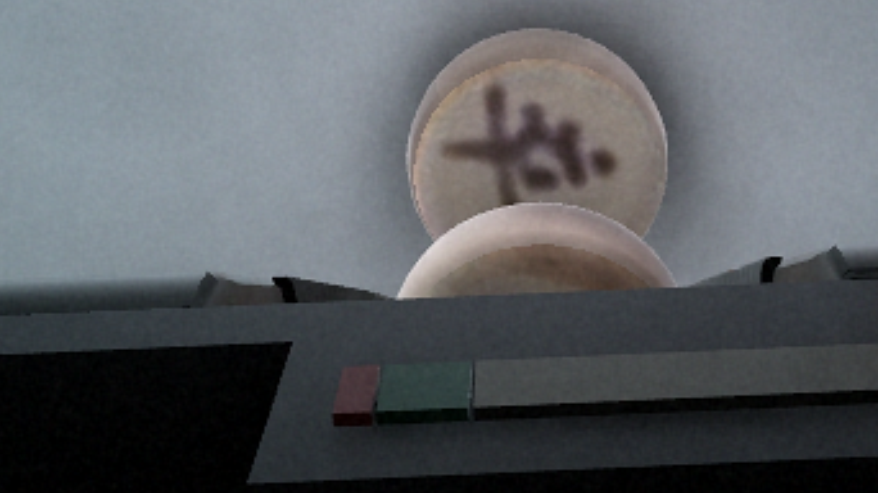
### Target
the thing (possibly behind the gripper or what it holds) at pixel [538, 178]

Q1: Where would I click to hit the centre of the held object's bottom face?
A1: [539, 333]

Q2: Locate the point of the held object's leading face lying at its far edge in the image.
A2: [544, 463]

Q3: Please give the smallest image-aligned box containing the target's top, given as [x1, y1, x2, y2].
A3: [410, 58, 665, 293]

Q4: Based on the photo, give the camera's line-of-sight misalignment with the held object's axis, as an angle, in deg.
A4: 26 deg

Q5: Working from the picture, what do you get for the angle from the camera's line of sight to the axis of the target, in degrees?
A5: 23 deg

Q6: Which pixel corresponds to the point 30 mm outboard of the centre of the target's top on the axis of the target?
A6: [544, 312]

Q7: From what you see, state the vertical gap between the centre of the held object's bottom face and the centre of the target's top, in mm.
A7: 26.4 mm

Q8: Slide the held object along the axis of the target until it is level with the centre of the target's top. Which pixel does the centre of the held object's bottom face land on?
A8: [534, 214]

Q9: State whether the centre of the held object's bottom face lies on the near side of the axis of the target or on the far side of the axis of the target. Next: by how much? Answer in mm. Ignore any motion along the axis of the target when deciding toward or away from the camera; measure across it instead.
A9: far side, 3.9 mm

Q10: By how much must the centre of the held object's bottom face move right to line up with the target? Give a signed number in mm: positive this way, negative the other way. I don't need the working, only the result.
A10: 0.5

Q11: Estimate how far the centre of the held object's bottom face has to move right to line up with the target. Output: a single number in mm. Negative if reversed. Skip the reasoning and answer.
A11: 0.5
